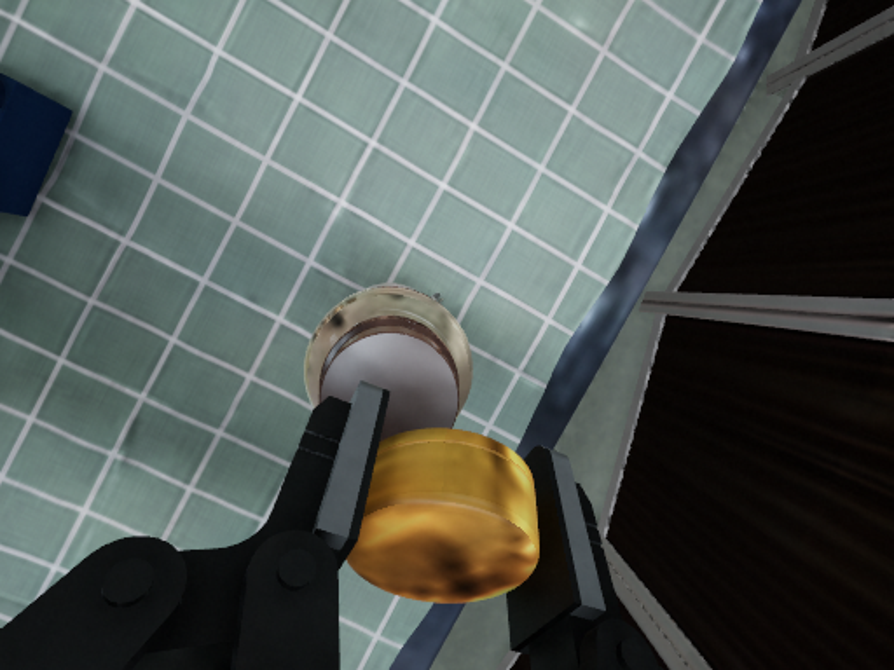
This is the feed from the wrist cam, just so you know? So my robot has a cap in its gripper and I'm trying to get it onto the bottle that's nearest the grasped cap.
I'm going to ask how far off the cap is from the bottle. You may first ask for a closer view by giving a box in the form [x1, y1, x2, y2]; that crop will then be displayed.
[230, 230, 640, 640]
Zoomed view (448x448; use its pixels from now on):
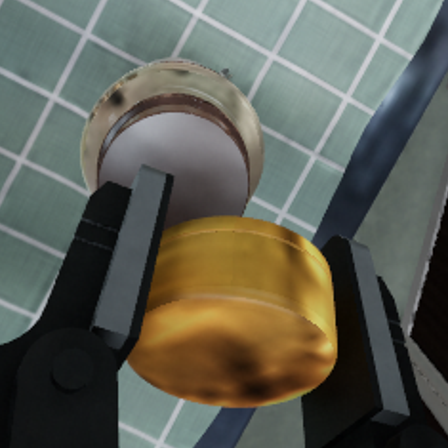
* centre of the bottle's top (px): x=174, y=186
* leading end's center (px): x=232, y=281
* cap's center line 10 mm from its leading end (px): x=229, y=327
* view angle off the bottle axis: 15 degrees
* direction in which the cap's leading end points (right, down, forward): [0.05, -0.60, 0.80]
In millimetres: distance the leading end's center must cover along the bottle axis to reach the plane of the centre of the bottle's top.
Hard to tell from nearly end-on: roughly 8 to 21 mm. A look from the side would help.
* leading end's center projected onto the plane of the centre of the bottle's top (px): x=226, y=255
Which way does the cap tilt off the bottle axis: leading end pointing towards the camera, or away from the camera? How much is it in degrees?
30 degrees towards
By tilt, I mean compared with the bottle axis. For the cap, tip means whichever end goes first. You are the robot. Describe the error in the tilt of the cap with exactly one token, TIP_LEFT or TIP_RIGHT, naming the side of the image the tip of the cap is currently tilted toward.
TIP_RIGHT
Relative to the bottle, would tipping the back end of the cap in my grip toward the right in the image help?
Yes
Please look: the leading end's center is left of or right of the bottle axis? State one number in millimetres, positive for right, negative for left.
+9.8
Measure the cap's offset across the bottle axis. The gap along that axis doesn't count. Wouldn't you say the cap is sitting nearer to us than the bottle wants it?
No
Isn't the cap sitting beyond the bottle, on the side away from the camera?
Yes
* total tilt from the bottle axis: 32 degrees
